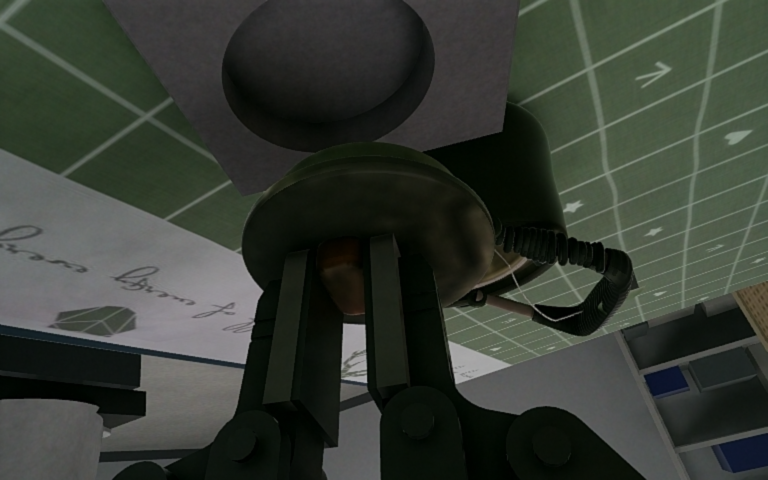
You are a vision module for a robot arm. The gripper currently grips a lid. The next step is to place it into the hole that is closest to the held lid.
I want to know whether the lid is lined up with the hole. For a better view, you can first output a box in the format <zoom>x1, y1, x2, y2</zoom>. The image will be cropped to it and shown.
<zoom>150, 0, 530, 380</zoom>
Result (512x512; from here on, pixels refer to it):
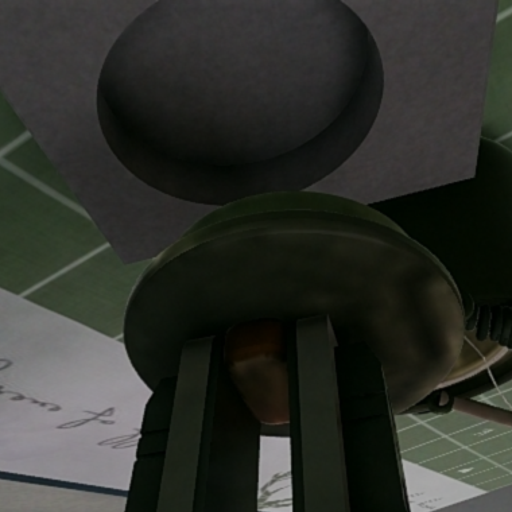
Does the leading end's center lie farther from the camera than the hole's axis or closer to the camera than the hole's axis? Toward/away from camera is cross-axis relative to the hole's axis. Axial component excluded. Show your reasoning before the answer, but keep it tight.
Leading end at (294,293), hole at (246,111)
Gap along the axis ≈ 43.0 mm
Pushed straight in, it lands at (257,131)
Its miss has a component of 22.2 px farther from the camera
Scale that way ≈ 3.52 px/mm
Offset = 22.2 / 3.52 = 6.3 mm
Final answer: farther
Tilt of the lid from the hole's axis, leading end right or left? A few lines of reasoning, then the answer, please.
Leading end at (294,293)
10 mm back along its center line: (295,334)
If it were straight, that would be at (305,339)
The difference has a component of 8.3 px left
At about 5.53 px/mm, that's 8.3 / 5.53 = 1.5 mm
Its back end leans asin(1.5 / 10) = 9° that way, so its leading end points right
Final answer: right
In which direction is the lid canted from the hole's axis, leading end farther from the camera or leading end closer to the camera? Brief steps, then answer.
If it were straight, the lid would be seen about 59° from end-on
It's seen about 47° from end-on
Its back end leans 59 - 47 = 12° closer to the camera, so its leading end points farther from the camera
Final answer: farther
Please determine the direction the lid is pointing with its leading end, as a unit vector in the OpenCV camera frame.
[-0.04, -0.76, 0.65]
